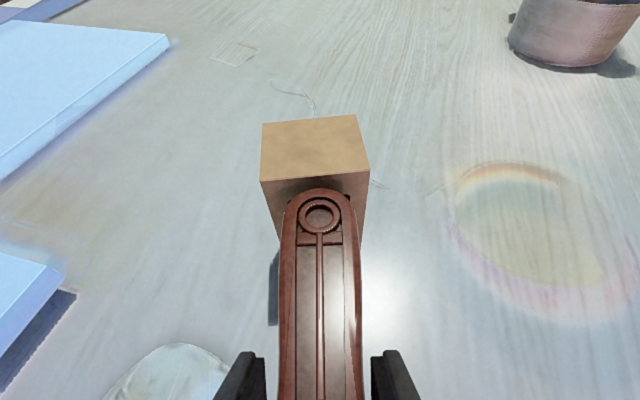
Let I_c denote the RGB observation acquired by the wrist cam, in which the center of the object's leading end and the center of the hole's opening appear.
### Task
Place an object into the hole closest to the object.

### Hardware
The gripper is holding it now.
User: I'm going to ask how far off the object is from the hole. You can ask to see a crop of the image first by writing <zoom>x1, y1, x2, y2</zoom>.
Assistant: <zoom>170, 40, 530, 400</zoom>
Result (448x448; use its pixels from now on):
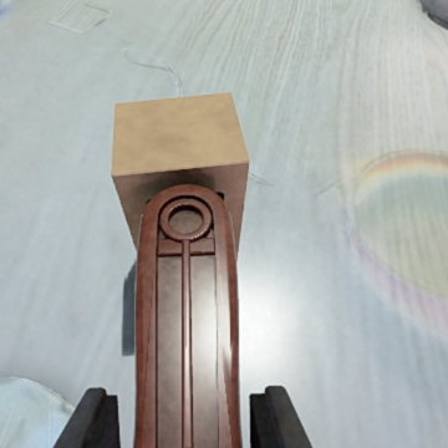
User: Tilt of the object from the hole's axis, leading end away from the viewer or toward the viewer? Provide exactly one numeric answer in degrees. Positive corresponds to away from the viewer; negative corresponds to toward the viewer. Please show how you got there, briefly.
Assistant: If it were straight, the object would be seen about 51° from end-on
It's seen about 50° from end-on
Its rear end leans 51 - 50 = 1° toward the viewer, so its leading end points away from the viewer
=> 1
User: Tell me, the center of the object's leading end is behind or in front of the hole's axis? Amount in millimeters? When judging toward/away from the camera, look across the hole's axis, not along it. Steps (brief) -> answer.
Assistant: Leading end at (186, 191), hole at (185, 205)
Gap along the axis ≈ 4.6 mm
Pushed straight in, it lands at (184, 181)
Its miss has a component of 23.4 px toward the viewer
Scale that way ≈ 1.73 px/mm
Offset = 23.4 / 1.73 = 13.5 mm
=> in front, 13.5 mm
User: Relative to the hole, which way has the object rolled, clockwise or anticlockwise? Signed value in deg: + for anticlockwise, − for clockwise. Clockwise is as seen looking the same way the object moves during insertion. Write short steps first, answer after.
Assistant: Across its leading end, its midline runs from (167, 192) to (204, 191)
Matched to the hole, that would run from (167, 192) to (204, 191)
So it's rolled about 0°
=> 0
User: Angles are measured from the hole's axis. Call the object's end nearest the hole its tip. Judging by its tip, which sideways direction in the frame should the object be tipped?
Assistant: Left
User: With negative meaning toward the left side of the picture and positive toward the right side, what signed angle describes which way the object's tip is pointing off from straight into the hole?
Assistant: +5°
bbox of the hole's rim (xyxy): [144, 191, 224, 218]
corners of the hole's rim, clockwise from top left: (144, 199), (224, 191), (223, 210), (148, 218)
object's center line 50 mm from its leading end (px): (186, 345)
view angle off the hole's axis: 53 deg
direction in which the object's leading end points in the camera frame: [-0.01, -0.78, 0.62]
